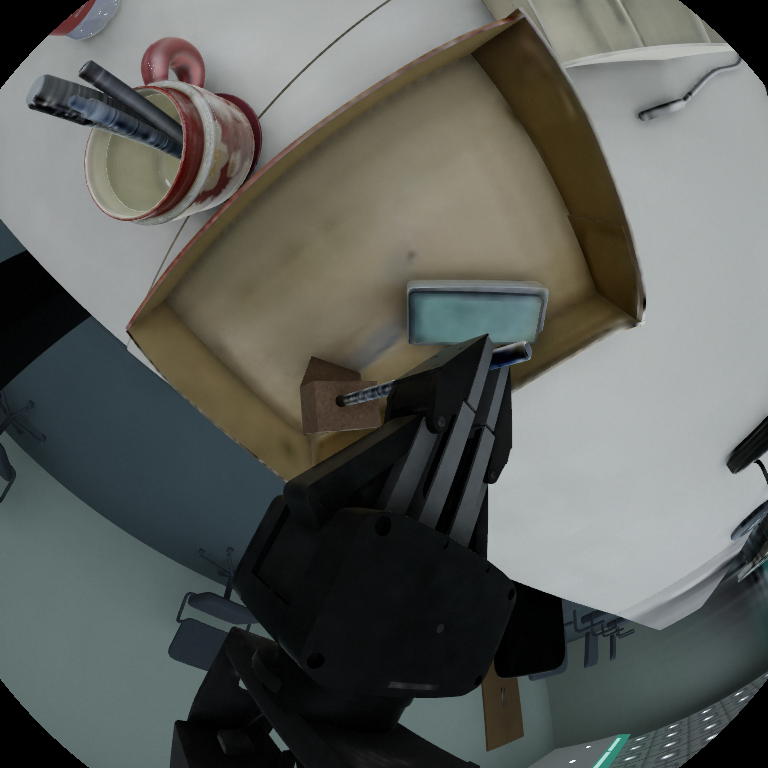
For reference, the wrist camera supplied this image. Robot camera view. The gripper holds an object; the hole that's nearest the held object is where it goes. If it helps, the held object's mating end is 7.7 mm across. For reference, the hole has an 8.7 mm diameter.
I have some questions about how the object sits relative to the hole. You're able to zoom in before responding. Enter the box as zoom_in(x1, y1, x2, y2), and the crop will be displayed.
zoom_in(290, 340, 390, 440)
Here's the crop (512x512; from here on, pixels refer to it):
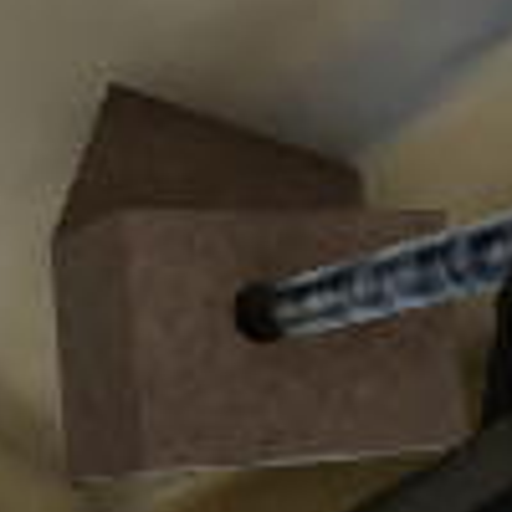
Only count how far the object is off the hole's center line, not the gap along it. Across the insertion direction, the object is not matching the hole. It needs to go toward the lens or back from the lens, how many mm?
Toward the lens, 2 mm.
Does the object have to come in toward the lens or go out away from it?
in
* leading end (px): [291, 307]
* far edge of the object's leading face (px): [314, 301]
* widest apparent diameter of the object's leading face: 57 px
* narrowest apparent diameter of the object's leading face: 47 px
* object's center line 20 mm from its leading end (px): [376, 284]
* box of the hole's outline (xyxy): [232, 281, 288, 344]
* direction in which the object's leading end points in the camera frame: [-0.62, 0.19, 0.76]
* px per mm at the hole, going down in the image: 7.2
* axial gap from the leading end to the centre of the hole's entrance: 6 mm
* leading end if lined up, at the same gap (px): [280, 307]
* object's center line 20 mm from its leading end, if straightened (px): [368, 286]
